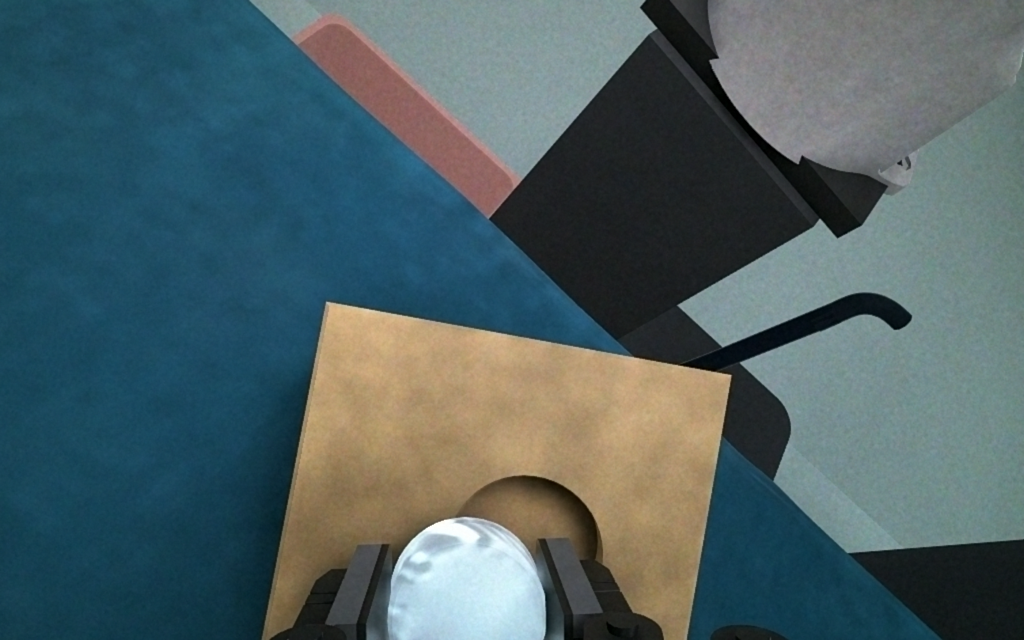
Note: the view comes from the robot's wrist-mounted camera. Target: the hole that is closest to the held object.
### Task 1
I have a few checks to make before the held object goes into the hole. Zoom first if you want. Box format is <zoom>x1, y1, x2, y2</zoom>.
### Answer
<zoom>270, 220, 690, 640</zoom>
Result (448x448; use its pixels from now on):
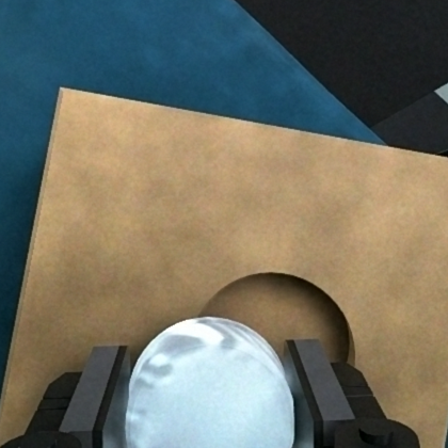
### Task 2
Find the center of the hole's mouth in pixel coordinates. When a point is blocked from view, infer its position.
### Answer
[271, 356]
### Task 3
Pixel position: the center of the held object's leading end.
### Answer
[208, 395]
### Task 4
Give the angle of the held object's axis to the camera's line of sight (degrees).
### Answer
19
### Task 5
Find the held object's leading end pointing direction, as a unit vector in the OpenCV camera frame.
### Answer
[-0.06, 0.04, 1.00]
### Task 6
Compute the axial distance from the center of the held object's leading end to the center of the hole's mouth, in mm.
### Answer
15
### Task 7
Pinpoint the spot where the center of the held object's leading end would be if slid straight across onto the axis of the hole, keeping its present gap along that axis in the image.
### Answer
[273, 378]
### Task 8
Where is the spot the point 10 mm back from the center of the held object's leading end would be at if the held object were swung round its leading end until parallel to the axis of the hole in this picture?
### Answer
[205, 414]
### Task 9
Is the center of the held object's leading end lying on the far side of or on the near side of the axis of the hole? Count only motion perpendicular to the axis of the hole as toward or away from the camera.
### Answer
Far side
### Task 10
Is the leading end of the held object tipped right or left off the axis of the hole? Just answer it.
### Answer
Left
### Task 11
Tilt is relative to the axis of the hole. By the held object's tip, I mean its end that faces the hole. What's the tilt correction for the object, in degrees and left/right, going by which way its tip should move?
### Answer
4° right
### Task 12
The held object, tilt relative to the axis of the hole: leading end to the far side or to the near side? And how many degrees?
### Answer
1° to the far side
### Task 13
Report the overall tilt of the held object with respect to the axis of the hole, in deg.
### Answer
4
